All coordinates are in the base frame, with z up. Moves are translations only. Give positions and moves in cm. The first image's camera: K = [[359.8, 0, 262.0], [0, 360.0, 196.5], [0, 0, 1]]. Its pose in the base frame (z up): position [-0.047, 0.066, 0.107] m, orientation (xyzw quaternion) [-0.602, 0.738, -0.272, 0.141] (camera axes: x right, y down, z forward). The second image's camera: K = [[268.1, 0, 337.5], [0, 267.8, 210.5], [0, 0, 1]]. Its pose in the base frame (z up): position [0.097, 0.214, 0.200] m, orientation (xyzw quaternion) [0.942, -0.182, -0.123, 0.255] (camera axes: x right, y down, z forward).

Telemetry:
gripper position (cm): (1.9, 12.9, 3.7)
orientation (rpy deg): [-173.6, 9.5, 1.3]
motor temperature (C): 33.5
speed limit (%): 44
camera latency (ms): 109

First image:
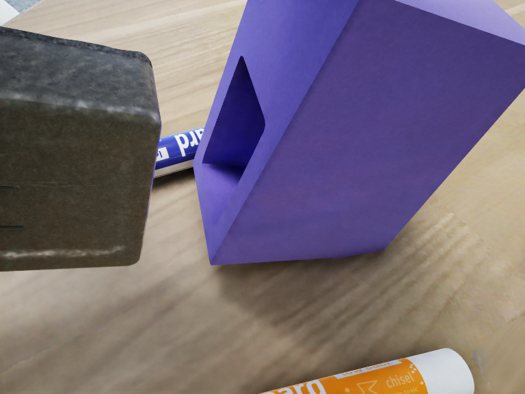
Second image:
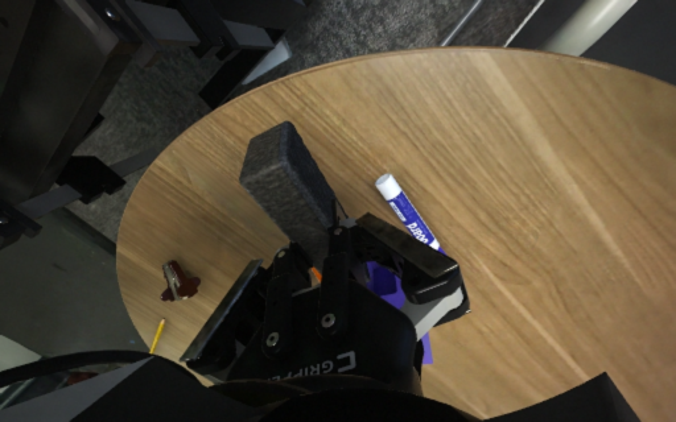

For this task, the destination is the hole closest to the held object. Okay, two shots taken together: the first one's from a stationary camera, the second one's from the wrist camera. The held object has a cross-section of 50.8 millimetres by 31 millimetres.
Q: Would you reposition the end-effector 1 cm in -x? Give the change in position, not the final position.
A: (-1.0, 0.0, 0.0)
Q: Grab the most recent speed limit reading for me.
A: 44%
